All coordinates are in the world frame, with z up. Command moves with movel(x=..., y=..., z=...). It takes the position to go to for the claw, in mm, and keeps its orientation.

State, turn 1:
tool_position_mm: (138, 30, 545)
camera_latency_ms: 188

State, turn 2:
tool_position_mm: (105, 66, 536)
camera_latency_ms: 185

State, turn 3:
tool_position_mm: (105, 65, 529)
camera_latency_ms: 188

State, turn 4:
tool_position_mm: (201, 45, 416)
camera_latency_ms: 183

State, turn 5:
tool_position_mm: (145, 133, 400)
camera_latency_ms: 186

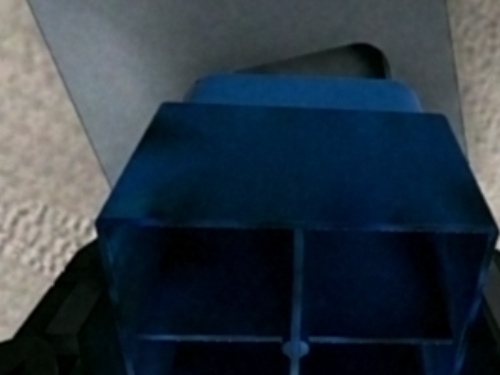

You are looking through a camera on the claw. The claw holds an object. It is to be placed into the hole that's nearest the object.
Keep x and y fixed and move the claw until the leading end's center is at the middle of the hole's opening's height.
movel(x=145, y=133, z=390)
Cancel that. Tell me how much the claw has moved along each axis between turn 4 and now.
(-56, 88, -16)
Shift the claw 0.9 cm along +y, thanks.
movel(x=145, y=142, z=400)
